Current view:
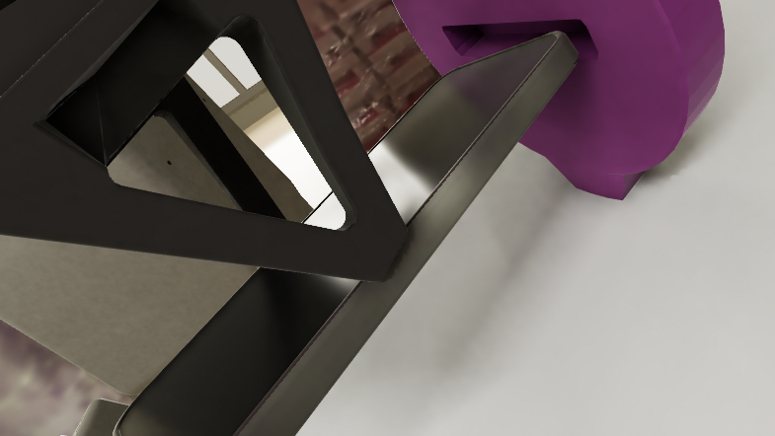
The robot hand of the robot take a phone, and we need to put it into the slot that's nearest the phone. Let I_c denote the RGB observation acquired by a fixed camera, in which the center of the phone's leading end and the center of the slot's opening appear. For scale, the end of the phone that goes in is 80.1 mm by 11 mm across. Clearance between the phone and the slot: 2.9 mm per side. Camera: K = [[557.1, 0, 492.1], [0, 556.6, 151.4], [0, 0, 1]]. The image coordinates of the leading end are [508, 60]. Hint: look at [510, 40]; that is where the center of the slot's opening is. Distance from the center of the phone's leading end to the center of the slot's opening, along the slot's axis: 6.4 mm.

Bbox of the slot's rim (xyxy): [440, 18, 602, 59]
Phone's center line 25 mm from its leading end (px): [472, 101]
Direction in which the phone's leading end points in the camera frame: [0.53, -0.68, 0.50]
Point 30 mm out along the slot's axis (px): [460, 90]
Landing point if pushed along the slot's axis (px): [518, 50]
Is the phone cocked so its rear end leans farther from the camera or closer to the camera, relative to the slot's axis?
Closer
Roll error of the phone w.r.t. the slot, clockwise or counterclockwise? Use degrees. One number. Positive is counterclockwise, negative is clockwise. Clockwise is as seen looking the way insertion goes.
+10.1
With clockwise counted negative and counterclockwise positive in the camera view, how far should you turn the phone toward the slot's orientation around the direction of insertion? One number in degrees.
-10.1°
